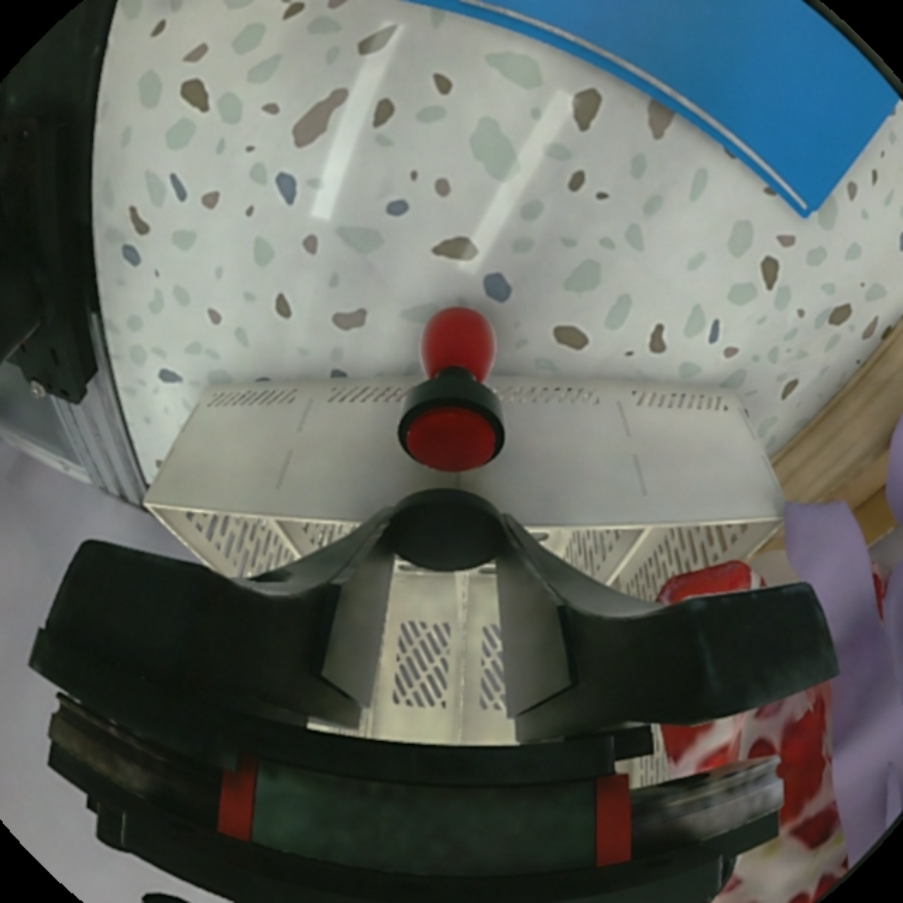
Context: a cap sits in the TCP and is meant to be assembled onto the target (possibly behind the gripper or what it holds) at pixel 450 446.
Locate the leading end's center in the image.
(446, 526)
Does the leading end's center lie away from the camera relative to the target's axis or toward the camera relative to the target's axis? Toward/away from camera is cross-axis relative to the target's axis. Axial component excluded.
away
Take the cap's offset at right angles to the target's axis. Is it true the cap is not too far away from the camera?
No
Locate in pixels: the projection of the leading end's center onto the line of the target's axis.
(446, 503)
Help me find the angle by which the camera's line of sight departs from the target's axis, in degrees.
49
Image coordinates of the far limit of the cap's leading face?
(443, 558)
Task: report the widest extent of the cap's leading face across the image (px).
116
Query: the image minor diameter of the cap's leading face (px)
71
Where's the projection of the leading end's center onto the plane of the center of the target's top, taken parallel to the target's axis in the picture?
(450, 471)
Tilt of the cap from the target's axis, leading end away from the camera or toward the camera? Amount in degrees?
7° away
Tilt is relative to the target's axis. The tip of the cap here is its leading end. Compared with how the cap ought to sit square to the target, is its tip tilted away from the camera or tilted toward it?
Away from the camera
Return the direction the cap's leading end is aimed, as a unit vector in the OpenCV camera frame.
[0.04, -0.67, 0.75]
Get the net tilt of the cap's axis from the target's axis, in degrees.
8
